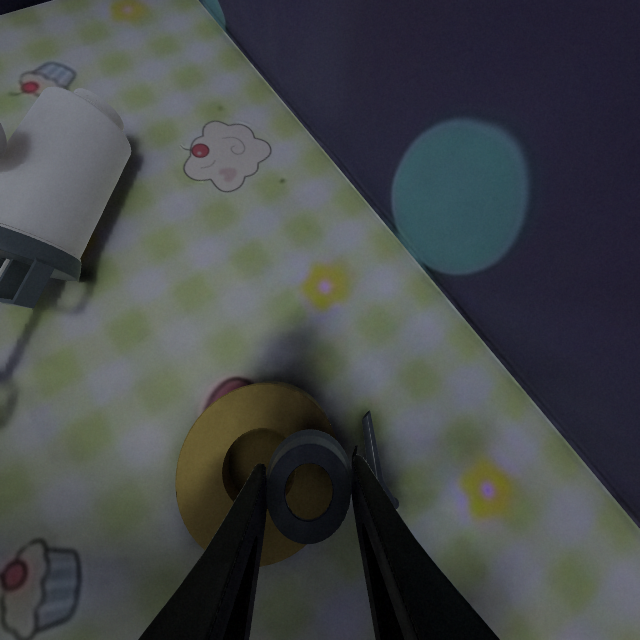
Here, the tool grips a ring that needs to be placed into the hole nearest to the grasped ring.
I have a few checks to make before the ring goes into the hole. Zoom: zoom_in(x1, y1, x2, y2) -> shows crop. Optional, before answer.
zoom_in(130, 360, 410, 640)
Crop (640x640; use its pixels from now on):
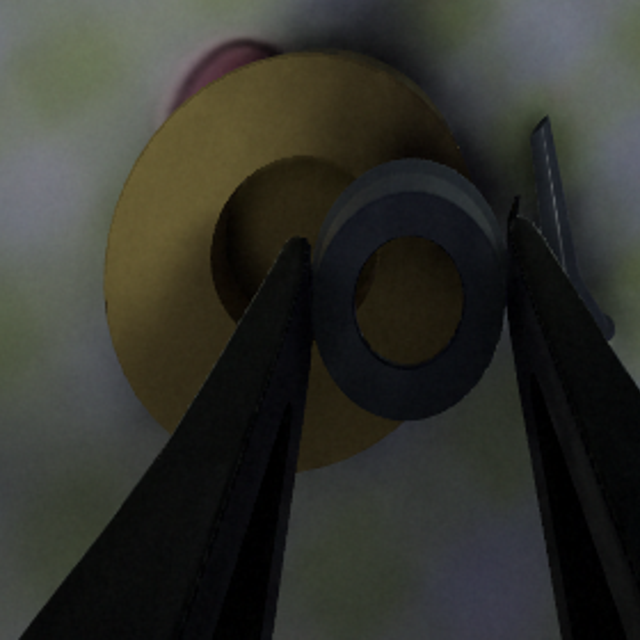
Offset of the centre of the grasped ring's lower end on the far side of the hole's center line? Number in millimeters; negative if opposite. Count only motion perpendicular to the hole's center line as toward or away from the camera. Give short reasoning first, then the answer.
Leading end at (409, 265), hole at (296, 246)
Gap along the axis ≈ 20.6 mm
Pushed straight in, it lands at (409, 222)
Its miss has a component of 51.0 px to the near side
Scale that way ≈ 5.01 px/mm
Offset = 51.0 / 5.01 = 10.2 mm
Answer: -10.2
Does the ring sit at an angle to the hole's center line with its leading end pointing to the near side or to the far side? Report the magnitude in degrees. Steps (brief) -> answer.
Leading end at (409, 265)
10 mm back along its center line: (409, 286)
If it were straight, that would be at (410, 293)
The difference has a component of 6.5 px to the near side
At about 6.84 px/mm, that's 6.5 / 6.84 = 1.0 mm
Its back end leans asin(1.0 / 10) = 6° that way, so its leading end points to the far side
Answer: 6° to the far side
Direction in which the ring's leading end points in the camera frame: [-0.04, 0.32, 0.95]
